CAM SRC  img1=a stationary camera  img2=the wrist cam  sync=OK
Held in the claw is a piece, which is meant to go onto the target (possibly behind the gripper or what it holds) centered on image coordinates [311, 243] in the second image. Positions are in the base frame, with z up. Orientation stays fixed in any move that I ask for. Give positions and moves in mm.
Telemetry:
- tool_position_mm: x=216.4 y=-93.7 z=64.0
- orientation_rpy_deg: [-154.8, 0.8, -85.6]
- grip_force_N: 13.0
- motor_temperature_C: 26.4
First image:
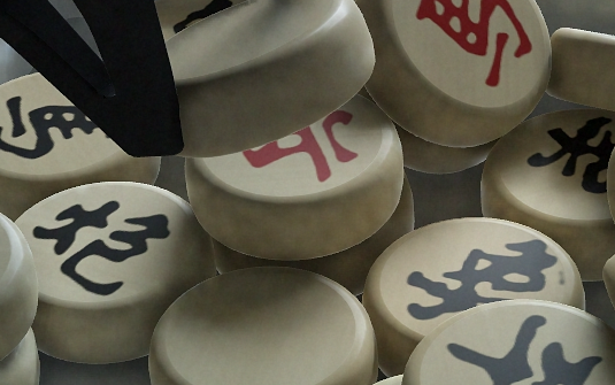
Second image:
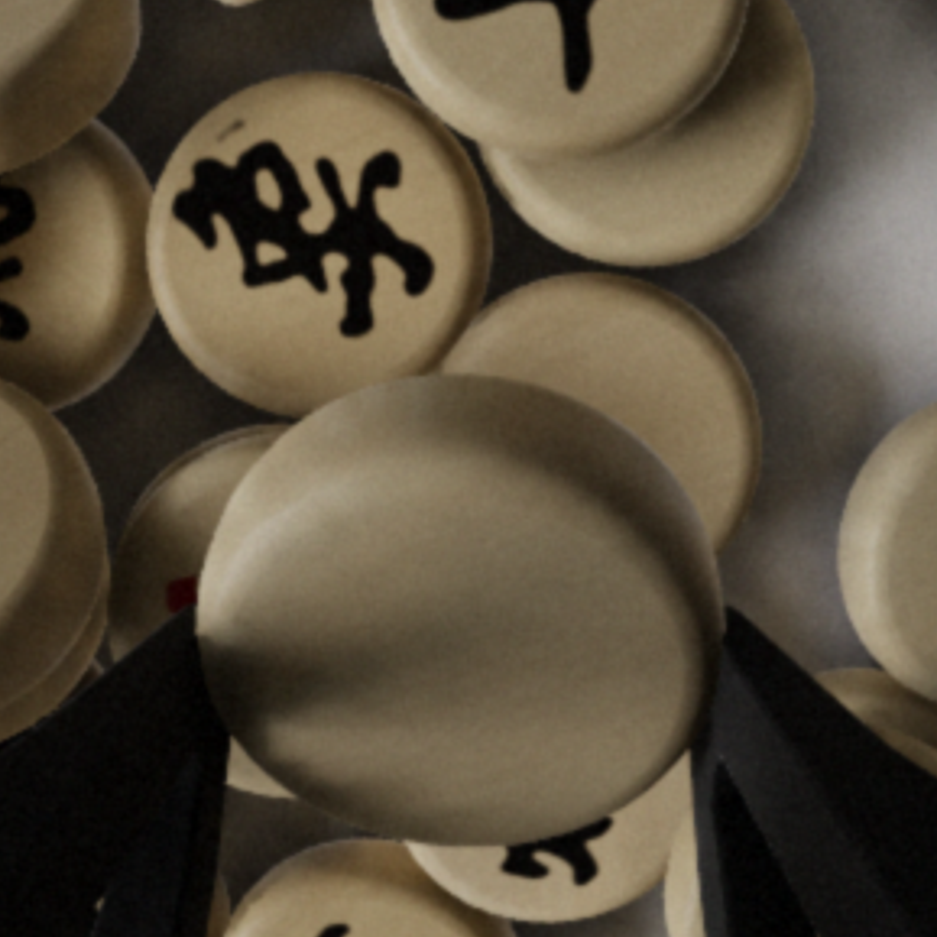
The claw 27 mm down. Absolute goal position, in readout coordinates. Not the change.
x=216.4 y=-93.7 z=37.0
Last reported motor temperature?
26.4 C
